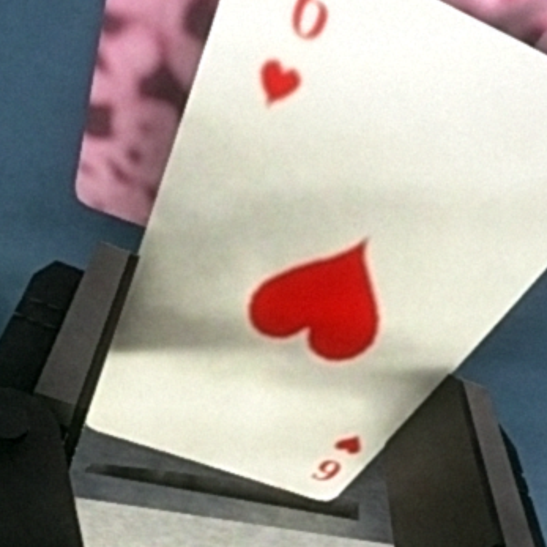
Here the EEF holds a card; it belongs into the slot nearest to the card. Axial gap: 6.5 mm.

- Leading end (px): x=210, y=465
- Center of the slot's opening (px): x=222, y=486
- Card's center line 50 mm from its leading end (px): x=324, y=276
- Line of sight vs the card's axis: 43°
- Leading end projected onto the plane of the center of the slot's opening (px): x=208, y=481
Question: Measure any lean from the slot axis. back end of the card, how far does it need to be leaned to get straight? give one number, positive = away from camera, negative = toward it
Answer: -10°
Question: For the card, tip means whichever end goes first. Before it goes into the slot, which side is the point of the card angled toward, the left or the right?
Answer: It's angled toward the left.
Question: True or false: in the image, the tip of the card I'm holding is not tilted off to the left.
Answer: False
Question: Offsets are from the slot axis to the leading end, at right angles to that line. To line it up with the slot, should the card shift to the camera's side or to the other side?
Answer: the camera's side
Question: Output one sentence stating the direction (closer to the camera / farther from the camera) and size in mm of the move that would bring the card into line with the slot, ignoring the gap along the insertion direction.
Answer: Move it 0.7 mm closer to the camera.
